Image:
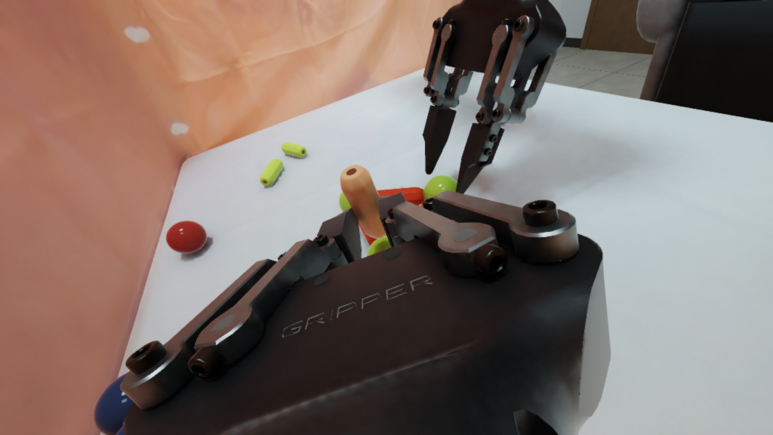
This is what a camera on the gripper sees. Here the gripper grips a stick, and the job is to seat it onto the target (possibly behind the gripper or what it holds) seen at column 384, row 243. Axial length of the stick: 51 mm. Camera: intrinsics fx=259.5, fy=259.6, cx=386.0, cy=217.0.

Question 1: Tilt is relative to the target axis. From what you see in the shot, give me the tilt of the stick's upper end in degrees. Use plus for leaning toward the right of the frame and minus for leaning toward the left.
-5°
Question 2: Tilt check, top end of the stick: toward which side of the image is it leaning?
Left
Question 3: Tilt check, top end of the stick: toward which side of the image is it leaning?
Left
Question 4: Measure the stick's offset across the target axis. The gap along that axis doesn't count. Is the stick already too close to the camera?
Yes
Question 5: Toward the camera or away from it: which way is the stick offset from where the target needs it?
Toward
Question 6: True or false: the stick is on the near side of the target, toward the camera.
True
